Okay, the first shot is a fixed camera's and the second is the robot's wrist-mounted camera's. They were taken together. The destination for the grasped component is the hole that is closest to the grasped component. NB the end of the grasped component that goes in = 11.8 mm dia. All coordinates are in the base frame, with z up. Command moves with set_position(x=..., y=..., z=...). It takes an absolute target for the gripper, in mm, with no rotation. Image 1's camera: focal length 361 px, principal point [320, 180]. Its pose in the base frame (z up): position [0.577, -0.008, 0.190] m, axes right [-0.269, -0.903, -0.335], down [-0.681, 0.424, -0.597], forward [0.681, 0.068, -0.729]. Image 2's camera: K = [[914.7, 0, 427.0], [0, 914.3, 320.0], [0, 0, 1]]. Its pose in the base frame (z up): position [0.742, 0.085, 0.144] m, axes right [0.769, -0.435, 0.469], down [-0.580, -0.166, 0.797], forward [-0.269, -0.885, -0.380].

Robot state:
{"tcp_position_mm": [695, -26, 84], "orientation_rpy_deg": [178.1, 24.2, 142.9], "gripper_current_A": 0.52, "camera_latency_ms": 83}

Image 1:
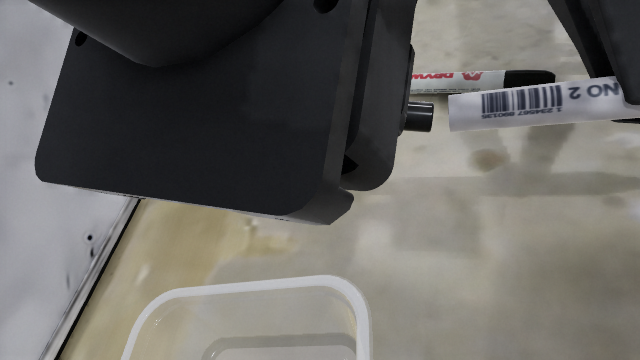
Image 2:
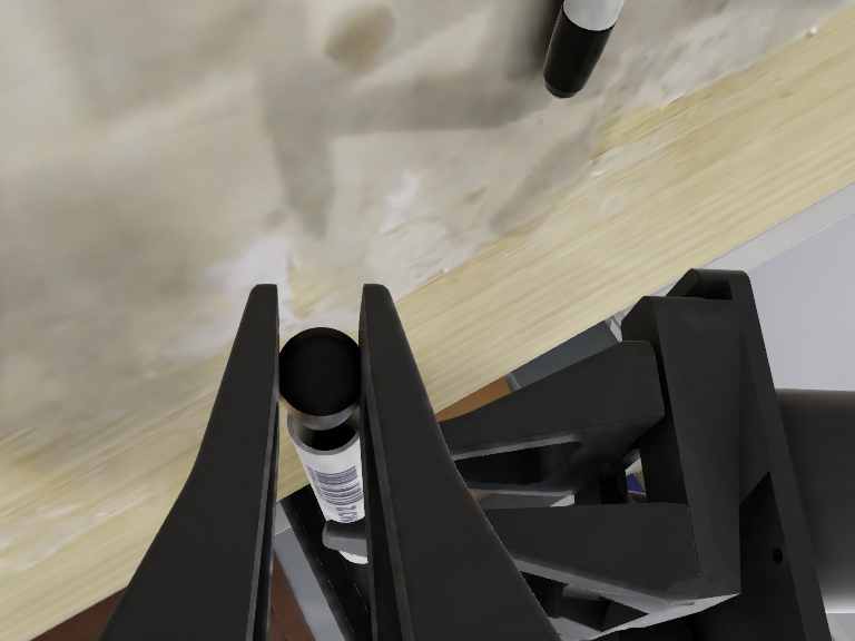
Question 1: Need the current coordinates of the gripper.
[695, -26, 84]
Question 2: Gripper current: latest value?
0.52 A
